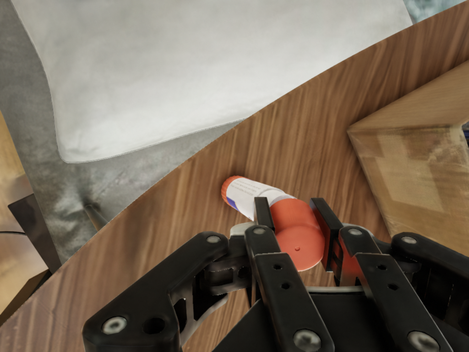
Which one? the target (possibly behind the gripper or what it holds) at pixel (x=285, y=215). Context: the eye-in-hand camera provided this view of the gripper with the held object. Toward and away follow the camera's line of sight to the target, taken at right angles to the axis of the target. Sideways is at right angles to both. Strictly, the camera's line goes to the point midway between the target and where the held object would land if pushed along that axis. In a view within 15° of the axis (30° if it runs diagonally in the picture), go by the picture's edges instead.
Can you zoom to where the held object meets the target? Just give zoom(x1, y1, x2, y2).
zoom(230, 160, 340, 270)
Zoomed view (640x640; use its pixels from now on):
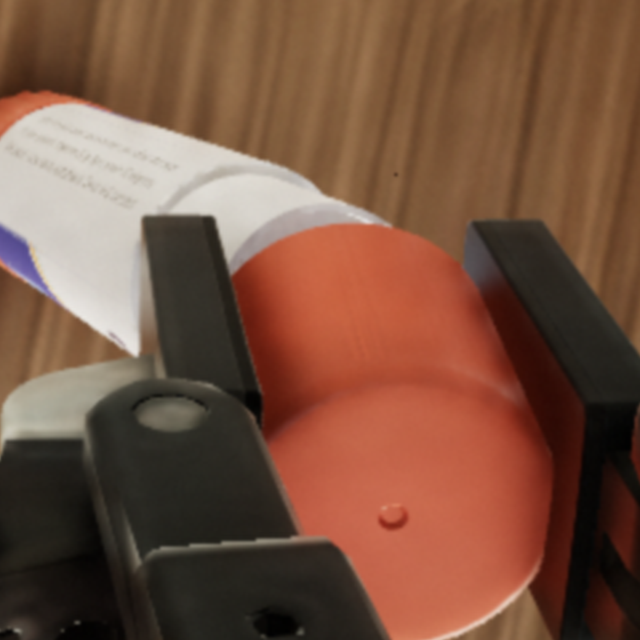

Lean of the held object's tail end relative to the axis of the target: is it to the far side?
No

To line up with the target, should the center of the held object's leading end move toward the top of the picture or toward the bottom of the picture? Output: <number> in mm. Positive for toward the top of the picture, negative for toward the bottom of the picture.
1.6

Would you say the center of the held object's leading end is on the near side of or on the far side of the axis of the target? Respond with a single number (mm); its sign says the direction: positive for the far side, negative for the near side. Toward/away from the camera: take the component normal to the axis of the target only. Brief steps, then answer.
Leading end at (344, 352), target at (321, 321)
Gap along the axis ≈ 8.2 mm
Pushed straight on, it lands at (306, 332)
Its miss has a component of 8.4 px to the near side
Scale that way ≈ 9.32 px/mm
Offset = 8.4 / 9.32 = 0.9 mm
Answer: -0.9

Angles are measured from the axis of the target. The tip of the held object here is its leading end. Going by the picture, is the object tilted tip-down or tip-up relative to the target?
tip-up

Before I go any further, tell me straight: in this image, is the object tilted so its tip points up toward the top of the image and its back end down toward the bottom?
Yes
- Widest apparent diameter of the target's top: 239 px
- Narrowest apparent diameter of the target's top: 212 px
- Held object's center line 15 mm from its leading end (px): (371, 442)
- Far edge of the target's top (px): (415, 369)
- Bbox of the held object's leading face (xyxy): [199, 221, 491, 476]
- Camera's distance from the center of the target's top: 17.7 cm
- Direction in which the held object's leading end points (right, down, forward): [0.02, -0.37, 0.93]
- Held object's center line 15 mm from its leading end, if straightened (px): (425, 394)
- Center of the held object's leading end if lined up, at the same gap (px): (360, 340)
